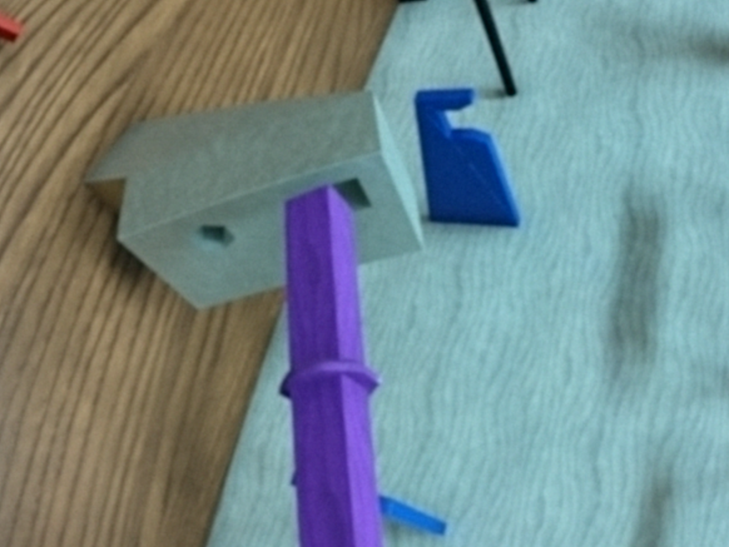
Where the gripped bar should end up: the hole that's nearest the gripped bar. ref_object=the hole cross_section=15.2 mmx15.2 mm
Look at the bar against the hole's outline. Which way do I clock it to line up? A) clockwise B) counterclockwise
A
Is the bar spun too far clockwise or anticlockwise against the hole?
anticlockwise
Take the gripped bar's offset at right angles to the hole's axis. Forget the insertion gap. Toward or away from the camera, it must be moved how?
Away from the camera
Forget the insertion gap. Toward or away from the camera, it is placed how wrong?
Too much toward the camera
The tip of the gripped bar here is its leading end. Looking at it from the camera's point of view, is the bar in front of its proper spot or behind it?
front
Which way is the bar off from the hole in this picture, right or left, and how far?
Left, 6.9 mm
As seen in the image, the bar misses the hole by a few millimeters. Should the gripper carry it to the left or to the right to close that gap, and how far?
To the right, 6.9 mm
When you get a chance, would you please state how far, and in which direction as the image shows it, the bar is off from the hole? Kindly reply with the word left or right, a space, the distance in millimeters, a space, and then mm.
left 6.9 mm
